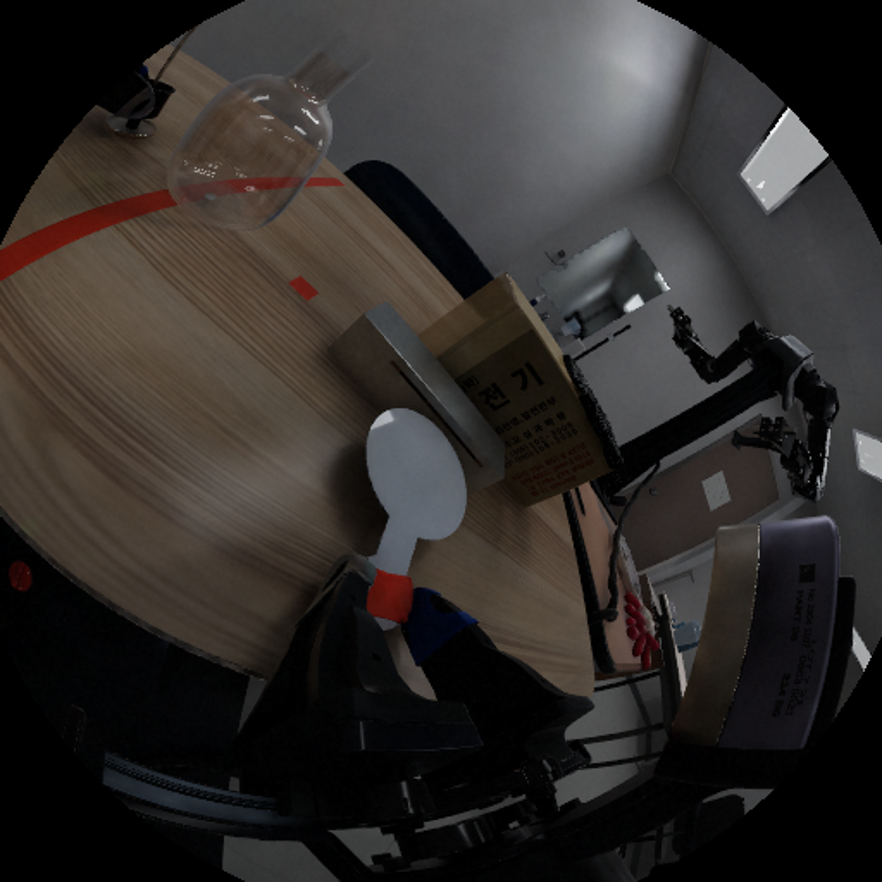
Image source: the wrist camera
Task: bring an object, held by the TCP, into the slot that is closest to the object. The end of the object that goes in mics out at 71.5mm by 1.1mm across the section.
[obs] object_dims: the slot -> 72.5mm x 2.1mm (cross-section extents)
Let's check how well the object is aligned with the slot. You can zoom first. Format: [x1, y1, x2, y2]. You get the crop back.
[240, 360, 620, 740]
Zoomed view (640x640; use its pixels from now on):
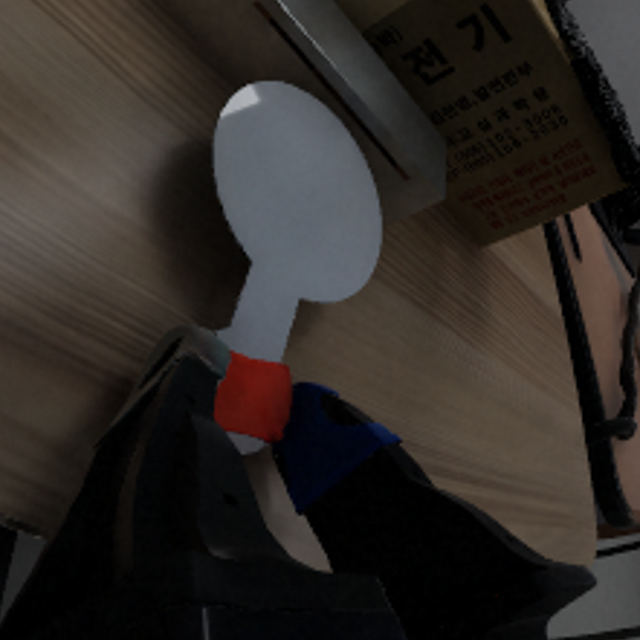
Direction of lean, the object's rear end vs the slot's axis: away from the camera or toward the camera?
Away
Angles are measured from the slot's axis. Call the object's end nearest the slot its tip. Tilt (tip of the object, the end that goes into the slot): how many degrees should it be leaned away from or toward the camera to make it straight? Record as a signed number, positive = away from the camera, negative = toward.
9°
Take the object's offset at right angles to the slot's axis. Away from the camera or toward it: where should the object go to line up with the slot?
Toward it
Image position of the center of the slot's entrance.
[336, 96]
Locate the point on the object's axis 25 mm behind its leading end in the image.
[315, 162]
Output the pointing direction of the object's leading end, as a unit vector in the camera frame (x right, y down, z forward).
[0.20, -0.66, 0.73]
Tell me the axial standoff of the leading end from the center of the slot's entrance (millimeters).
6.4
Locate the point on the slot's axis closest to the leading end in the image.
[333, 104]
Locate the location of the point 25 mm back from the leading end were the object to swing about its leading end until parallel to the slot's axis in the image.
[317, 153]
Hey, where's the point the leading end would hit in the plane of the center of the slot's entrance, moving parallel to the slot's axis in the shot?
[335, 104]
